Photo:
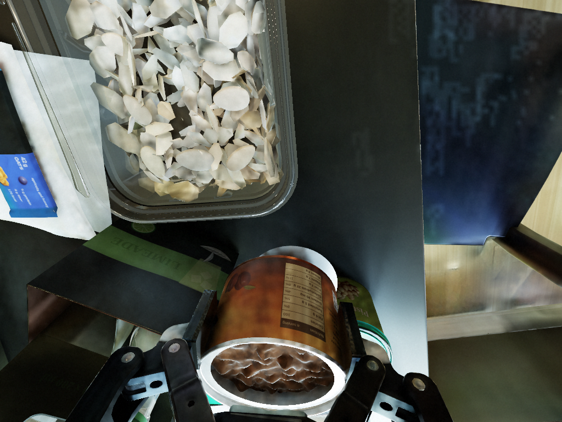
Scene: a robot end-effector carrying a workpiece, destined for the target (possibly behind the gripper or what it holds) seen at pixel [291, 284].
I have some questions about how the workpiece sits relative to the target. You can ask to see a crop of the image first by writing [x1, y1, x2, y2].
[190, 210, 400, 420]
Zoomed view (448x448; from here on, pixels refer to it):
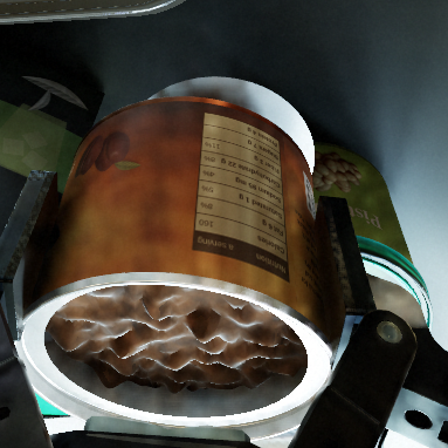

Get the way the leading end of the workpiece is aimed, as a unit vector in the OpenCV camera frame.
[0.07, -0.54, 0.84]

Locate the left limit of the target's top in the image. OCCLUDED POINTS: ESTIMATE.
(121, 151)

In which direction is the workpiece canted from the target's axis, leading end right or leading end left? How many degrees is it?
Right, 0.2°

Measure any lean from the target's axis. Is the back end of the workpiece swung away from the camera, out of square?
Yes

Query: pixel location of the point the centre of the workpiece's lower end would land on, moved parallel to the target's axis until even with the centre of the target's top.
(193, 161)

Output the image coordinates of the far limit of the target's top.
(211, 229)

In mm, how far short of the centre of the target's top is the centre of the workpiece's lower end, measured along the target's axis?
12.5 mm

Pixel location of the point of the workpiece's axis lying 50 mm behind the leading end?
(177, 331)

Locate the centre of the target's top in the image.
(217, 158)

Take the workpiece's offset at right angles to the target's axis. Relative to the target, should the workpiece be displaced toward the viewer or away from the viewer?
Toward the viewer

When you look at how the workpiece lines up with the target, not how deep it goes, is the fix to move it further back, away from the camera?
No

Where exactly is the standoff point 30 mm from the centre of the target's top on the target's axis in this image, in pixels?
(214, 221)

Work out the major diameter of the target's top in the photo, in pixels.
192 px

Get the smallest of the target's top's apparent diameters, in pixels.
152 px

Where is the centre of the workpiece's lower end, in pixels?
(191, 185)

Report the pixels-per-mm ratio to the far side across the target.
2.1

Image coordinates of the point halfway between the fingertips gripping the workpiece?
(188, 184)

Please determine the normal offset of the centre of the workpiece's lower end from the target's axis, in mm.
9.2 mm
